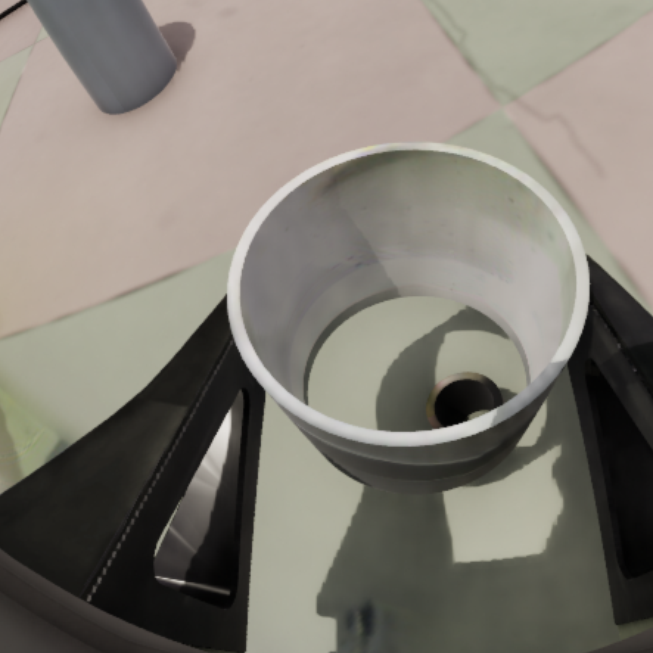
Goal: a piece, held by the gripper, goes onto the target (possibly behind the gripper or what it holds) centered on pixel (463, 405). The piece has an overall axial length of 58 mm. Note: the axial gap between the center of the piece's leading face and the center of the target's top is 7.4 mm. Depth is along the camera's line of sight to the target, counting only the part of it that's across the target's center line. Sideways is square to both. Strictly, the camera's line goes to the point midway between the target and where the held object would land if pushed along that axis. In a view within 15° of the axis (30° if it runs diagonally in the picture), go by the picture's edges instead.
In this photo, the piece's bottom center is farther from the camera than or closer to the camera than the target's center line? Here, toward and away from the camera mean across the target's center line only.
farther

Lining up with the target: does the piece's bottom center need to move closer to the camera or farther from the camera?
closer

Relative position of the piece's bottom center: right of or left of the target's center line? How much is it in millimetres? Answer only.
6 mm left

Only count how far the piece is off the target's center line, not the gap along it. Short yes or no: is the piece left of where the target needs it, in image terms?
Yes
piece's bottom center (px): (416, 386)
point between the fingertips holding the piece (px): (411, 295)
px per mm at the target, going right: 4.2
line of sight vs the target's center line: 17 degrees
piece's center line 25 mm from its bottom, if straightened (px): (387, 353)
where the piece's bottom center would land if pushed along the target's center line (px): (423, 394)
